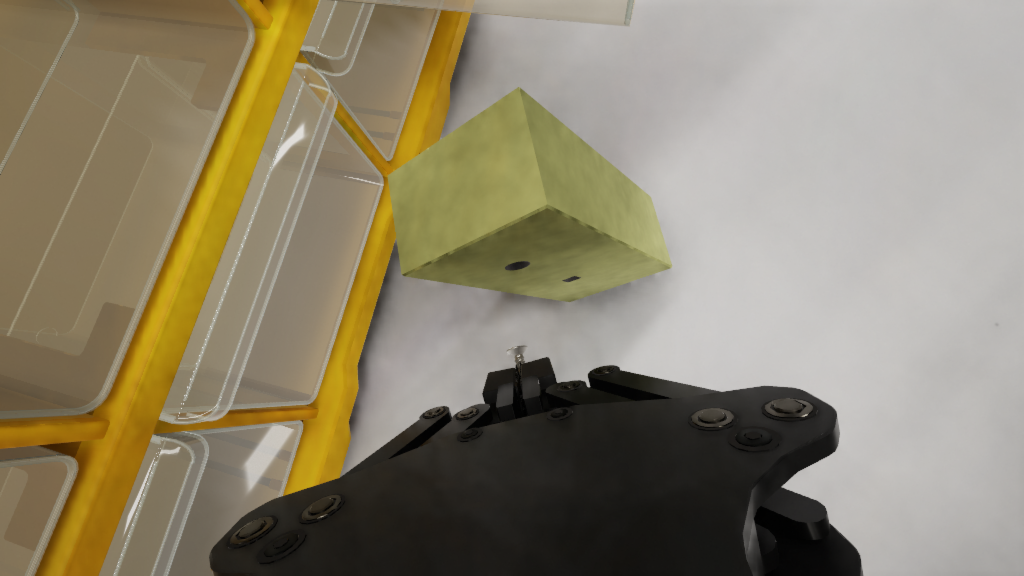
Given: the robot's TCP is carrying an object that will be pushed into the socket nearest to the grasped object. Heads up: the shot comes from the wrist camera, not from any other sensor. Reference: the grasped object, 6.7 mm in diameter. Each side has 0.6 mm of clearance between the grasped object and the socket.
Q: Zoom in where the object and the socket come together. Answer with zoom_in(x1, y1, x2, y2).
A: zoom_in(400, 240, 540, 380)
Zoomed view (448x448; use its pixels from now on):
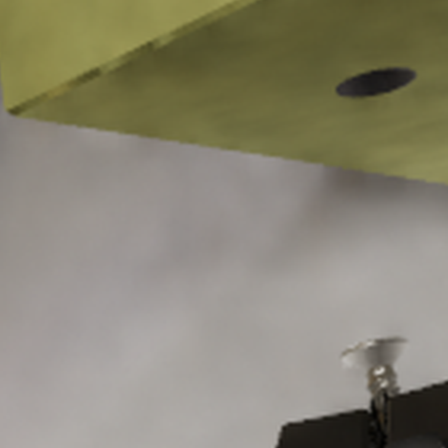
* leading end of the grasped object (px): (374, 347)
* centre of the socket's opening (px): (376, 82)
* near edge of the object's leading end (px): (372, 339)
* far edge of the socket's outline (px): (377, 94)
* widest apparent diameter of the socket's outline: 76 px
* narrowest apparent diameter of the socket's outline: 23 px
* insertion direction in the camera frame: [-0.20, -0.95, 0.25]
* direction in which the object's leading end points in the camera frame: [-0.21, -0.91, 0.35]
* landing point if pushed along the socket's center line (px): (321, 86)

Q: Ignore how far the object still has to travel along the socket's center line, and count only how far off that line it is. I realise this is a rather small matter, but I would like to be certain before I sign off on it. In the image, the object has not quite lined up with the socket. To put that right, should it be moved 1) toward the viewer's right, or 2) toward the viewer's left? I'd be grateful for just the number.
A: 1

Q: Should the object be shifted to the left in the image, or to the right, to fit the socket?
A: It should be shifted to the right.

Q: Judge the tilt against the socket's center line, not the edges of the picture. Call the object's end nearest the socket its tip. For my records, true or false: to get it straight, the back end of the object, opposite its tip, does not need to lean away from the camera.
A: False

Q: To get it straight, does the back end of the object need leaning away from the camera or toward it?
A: Away from the camera

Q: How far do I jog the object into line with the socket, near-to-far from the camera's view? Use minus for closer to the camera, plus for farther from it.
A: +3 mm

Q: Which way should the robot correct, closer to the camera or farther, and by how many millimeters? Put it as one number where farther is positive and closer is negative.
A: +3 mm
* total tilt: 6 degrees
